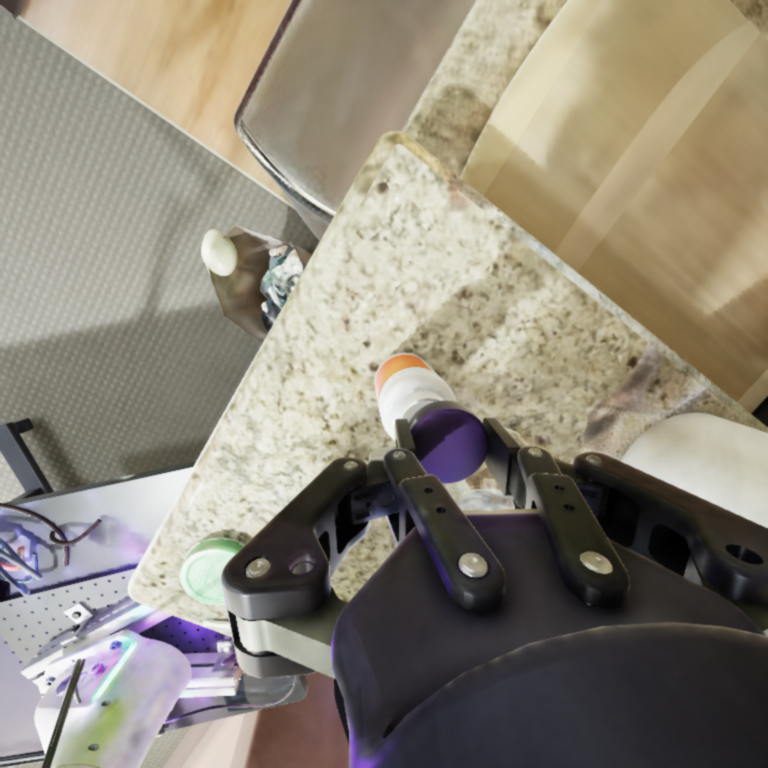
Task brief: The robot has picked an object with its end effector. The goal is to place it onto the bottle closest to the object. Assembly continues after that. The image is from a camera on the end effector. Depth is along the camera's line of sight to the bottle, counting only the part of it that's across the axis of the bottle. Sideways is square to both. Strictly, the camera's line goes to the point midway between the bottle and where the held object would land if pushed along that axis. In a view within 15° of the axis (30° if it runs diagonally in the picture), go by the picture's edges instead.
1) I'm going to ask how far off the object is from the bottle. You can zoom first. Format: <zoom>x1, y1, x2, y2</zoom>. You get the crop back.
<zoom>370, 370, 510, 510</zoom>
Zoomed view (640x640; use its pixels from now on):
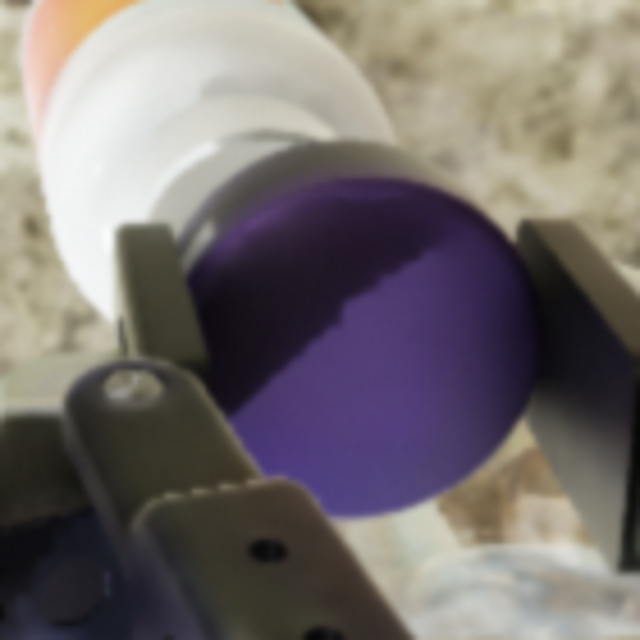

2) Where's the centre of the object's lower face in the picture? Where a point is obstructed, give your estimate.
(330, 301)

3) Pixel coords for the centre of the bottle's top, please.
(258, 256)

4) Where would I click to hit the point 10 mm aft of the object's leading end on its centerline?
(351, 340)

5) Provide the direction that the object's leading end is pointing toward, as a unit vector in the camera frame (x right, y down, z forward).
[-0.06, -0.28, 0.96]

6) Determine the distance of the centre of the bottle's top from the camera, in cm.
19.2 cm

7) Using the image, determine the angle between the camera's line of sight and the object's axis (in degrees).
28.4°

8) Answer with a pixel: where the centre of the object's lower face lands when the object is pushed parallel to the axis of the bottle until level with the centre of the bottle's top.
(293, 238)

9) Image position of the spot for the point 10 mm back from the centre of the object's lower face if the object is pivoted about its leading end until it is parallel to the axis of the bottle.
(353, 340)

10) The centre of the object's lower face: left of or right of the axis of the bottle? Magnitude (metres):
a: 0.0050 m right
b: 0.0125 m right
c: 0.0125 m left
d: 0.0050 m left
a

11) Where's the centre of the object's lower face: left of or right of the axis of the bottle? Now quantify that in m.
right, 0.0050 m
